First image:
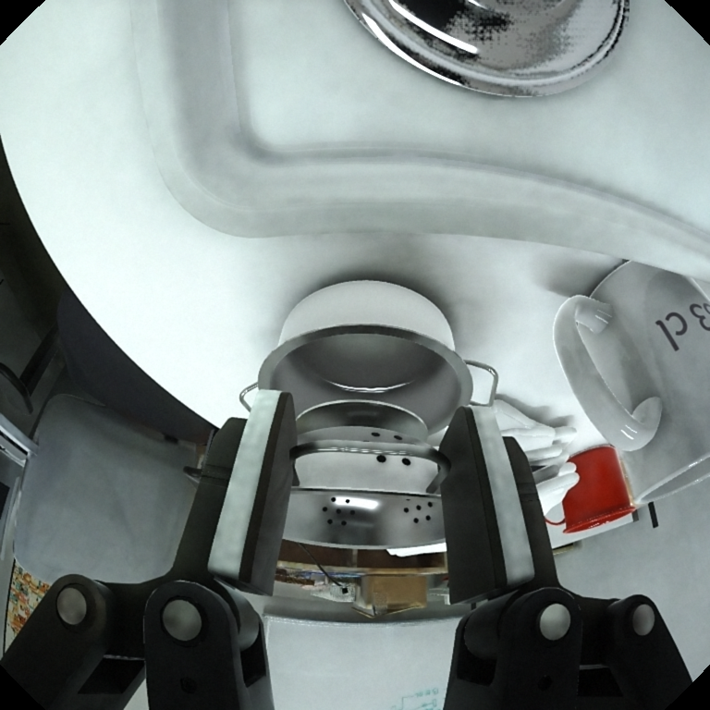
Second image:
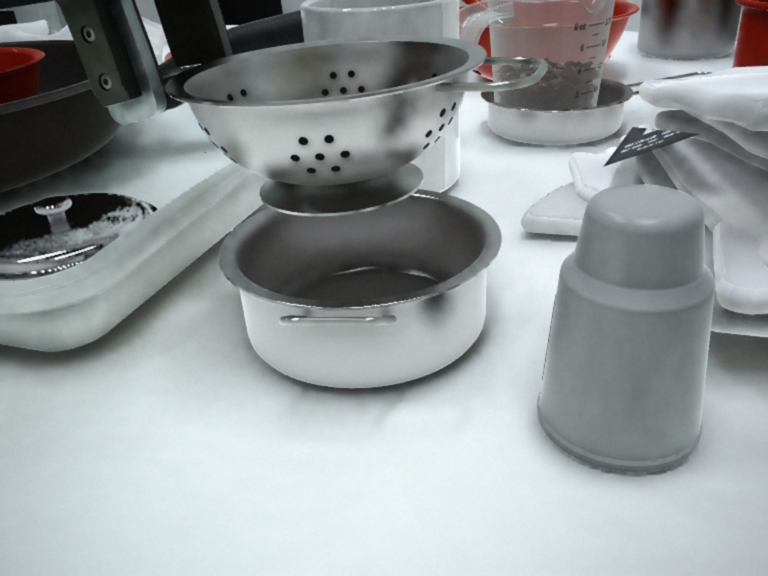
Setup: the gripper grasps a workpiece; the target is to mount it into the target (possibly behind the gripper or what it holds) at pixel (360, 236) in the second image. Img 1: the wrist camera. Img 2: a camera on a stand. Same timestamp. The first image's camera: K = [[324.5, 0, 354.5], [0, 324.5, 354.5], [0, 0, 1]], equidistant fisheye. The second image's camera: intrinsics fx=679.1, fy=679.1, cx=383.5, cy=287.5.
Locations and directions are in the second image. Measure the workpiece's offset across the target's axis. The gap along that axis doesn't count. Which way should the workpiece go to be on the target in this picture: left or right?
right
